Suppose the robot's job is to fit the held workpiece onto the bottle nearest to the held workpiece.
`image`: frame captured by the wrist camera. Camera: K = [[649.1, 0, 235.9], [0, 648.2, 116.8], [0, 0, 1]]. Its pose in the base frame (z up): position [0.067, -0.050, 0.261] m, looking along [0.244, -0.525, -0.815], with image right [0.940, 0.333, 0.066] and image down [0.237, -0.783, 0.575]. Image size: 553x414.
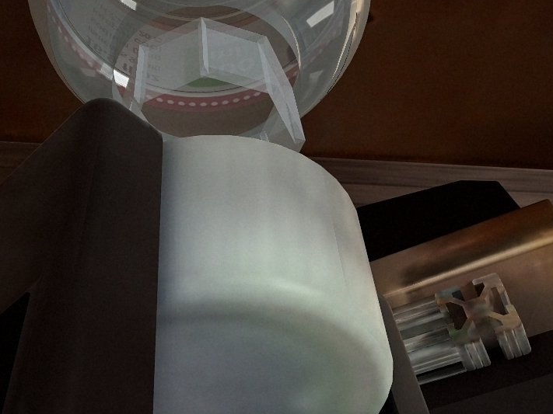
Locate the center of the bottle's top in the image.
(209, 147)

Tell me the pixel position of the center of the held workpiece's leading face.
(213, 248)

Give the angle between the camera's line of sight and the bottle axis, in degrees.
38

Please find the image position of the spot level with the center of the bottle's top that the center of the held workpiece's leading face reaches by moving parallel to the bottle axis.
(207, 130)

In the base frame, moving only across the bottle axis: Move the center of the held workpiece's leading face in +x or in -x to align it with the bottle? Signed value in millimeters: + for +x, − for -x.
1.1

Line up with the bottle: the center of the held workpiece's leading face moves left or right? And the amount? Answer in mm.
0.2 mm right

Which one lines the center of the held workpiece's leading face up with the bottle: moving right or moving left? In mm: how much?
0.2 mm right

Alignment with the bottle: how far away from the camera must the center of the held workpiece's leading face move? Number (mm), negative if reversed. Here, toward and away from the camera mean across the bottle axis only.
2.7

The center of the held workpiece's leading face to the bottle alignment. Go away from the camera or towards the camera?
away

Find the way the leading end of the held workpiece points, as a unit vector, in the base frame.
[0.01, 0.02, -1.00]

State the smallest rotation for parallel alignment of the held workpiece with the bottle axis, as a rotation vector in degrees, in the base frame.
[-1, 1, 0]

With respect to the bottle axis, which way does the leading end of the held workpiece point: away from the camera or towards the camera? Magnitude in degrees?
1° towards
